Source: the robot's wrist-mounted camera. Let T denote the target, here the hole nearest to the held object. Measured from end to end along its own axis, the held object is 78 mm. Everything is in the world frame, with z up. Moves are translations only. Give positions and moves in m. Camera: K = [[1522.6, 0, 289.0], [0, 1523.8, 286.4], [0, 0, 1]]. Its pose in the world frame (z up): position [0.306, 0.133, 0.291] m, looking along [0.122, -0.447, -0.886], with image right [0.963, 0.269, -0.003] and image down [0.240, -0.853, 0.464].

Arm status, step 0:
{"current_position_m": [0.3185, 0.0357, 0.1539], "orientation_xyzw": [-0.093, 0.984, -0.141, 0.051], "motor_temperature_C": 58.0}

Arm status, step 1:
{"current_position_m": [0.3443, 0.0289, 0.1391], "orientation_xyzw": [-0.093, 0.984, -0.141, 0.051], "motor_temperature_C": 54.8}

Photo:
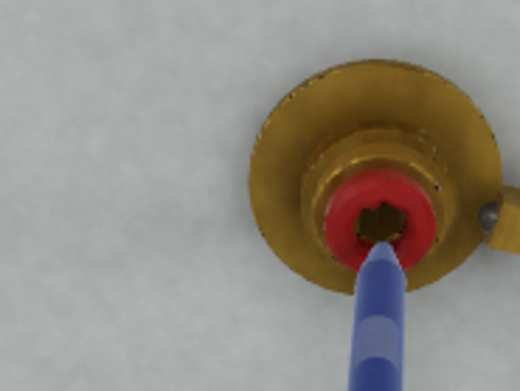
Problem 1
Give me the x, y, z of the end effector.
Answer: [0.3443, 0.0289, 0.1391]
